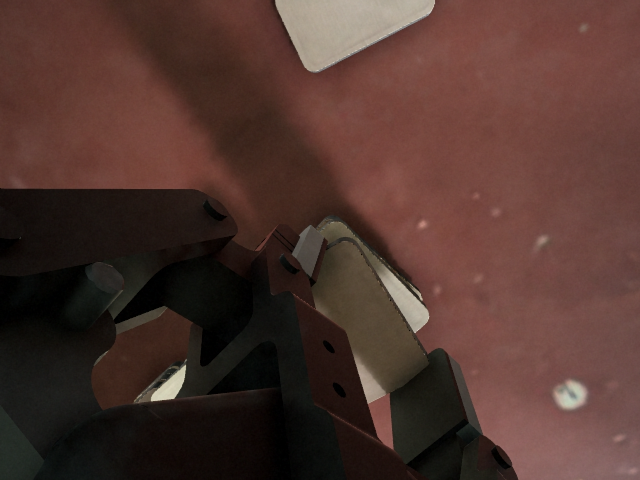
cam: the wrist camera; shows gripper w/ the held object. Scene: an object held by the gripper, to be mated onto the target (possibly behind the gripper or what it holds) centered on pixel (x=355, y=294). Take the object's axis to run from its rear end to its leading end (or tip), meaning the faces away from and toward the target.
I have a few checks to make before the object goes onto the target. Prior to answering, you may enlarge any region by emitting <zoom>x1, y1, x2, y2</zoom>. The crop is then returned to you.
<zoom>220, 130, 520, 430</zoom>
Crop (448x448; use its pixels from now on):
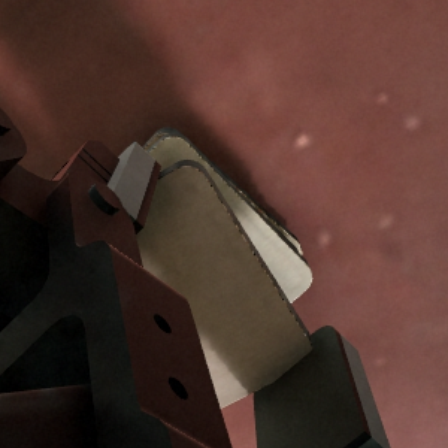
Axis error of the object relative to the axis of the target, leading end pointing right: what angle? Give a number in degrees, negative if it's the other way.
+0.2
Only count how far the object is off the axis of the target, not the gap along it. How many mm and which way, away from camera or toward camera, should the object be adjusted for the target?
0.8 mm toward the camera.
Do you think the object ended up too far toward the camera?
No
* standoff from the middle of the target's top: 22.3 mm
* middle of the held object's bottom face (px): (196, 285)
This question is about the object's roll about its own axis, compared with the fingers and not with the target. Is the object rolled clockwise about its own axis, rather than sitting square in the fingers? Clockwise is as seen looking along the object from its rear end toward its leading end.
yes
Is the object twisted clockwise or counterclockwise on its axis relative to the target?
clockwise
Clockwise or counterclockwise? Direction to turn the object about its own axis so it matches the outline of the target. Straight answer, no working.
counterclockwise
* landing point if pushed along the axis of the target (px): (199, 249)
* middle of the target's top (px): (201, 246)
